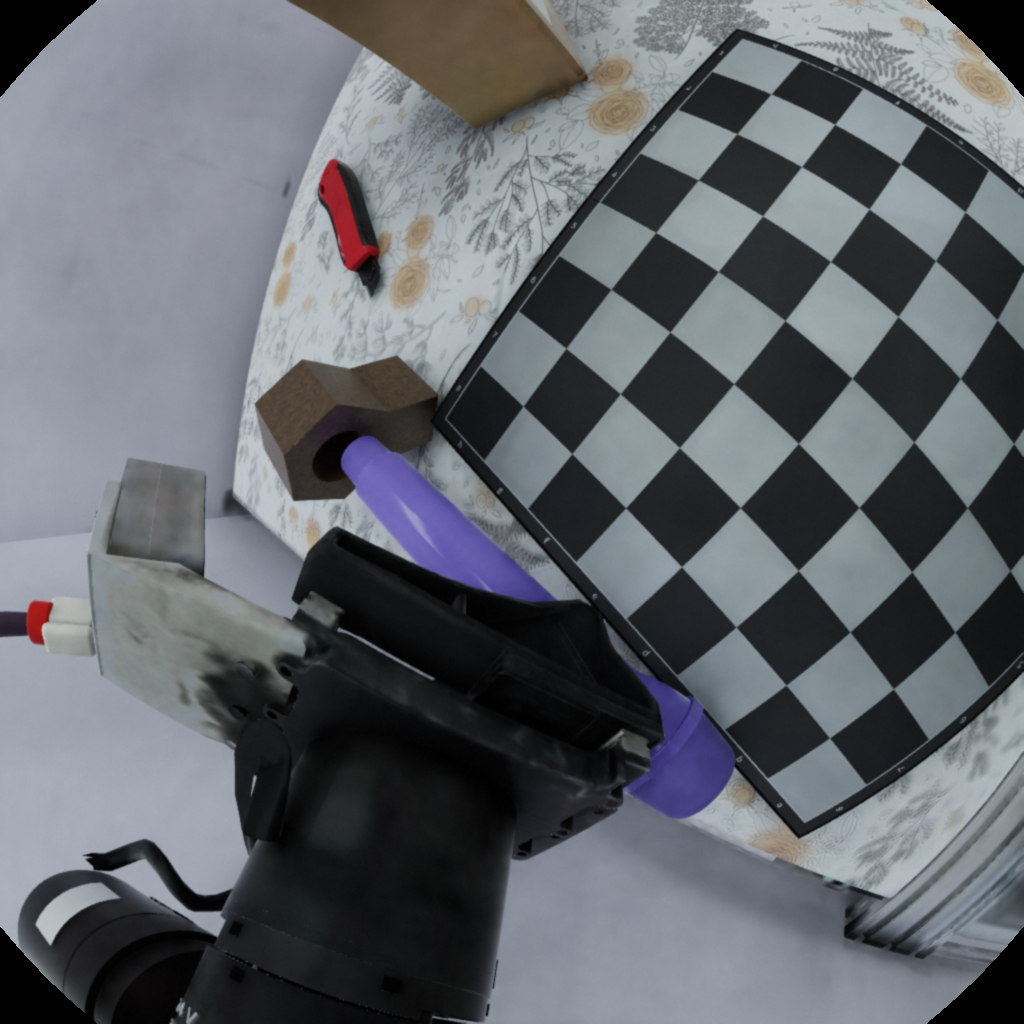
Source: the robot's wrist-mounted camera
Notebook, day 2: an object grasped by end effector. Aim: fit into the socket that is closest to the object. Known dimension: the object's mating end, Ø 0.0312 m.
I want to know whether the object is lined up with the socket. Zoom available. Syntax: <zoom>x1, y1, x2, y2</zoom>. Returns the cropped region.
<zoom>290, 370, 550, 630</zoom>
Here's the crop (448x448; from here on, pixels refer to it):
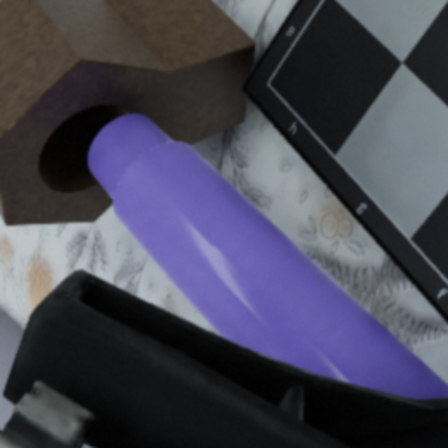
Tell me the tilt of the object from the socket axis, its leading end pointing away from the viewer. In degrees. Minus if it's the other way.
0.4
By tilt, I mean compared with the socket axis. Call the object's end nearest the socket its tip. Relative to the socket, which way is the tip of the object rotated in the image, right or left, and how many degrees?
Left, 4.0 degrees
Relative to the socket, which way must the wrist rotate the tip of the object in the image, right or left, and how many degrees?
Right, 4.0 degrees
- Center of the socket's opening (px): [87, 150]
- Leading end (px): [119, 144]
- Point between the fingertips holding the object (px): [438, 444]
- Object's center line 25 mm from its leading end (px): [163, 192]
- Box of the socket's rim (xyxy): [38, 105, 135, 192]
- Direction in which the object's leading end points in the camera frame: [-0.70, -0.63, 0.35]
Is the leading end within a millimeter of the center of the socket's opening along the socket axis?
No
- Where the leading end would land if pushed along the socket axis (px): [109, 131]
